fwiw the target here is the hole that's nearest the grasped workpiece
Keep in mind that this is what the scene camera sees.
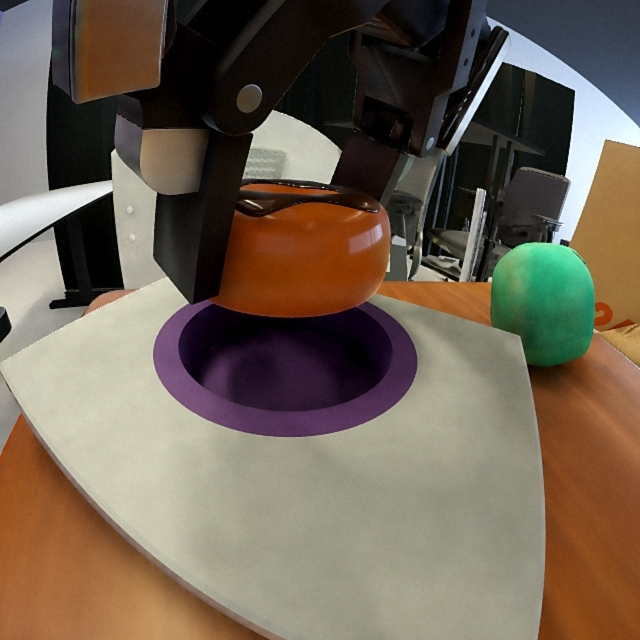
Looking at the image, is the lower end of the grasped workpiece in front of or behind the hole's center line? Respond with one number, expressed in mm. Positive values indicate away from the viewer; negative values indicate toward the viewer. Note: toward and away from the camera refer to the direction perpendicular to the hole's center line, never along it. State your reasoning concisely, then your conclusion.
Lower end at [283, 273], hole at [286, 334]
Gap along the axis ≈ 13.5 mm
Pushed straight in, it lands at [281, 312]
Its miss has a component of 21.2 px away from the viewer
Scale that way ≈ 1.63 px/mm
Offset = 21.2 / 1.63 = 13.0 mm
Answer: 13.0

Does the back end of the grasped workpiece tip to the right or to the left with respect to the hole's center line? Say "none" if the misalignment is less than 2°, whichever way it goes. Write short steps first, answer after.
Lower end at [283, 273]
20 mm back along its center line: [286, 209]
If it were straight, that would be at [286, 208]
The difference has a component of 0.4 px to the right
At about 3.52 px/mm, that's 0.4 / 3.52 = 0.1 mm
Its back end leans asin(0.1 / 20) = 0° that way
Answer: none
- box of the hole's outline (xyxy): [178, 290, 392, 411]
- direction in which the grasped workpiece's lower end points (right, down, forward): [-0.10, 0.87, 0.49]
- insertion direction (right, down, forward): [-0.09, 0.87, 0.48]
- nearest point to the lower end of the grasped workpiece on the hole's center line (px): [288, 291]
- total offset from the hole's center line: 13.1 mm
